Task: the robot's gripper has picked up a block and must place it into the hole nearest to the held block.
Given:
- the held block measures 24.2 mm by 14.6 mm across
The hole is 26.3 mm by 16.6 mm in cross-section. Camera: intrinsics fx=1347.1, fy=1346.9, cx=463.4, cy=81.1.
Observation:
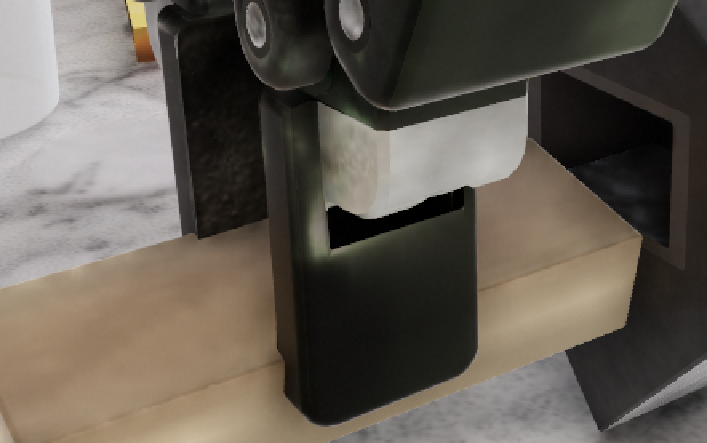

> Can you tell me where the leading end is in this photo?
(577,228)

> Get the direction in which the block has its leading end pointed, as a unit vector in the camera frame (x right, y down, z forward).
[0.84, -0.21, 0.50]

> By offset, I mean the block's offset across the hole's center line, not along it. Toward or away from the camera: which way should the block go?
Toward the camera

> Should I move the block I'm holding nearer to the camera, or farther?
I should move it nearer.

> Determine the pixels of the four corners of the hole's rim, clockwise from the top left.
(540,61), (673,123), (669,249), (541,175)

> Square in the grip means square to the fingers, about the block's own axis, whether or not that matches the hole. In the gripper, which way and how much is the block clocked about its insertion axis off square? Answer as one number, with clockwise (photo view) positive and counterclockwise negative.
13°

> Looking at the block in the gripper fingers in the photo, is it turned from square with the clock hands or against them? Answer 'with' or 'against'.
with

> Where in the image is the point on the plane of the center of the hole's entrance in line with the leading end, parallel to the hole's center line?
(594,222)

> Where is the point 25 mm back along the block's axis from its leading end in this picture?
(411,284)

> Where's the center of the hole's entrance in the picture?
(602,151)

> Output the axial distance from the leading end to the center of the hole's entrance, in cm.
0.3

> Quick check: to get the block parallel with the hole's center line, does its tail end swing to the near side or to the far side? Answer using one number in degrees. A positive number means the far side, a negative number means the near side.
0

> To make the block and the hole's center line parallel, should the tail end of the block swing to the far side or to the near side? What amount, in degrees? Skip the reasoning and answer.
0°

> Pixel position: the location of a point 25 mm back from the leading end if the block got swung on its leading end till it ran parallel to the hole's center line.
(412,285)

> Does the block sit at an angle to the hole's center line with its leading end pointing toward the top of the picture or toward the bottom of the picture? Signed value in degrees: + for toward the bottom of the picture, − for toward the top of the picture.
0

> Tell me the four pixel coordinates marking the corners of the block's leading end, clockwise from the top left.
(530,135), (645,235), (626,327), (518,223)

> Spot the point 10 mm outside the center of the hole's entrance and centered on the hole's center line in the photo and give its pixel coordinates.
(538,171)

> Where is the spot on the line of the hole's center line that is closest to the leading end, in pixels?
(584,157)

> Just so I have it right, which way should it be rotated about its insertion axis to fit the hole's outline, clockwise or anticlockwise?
Anticlockwise
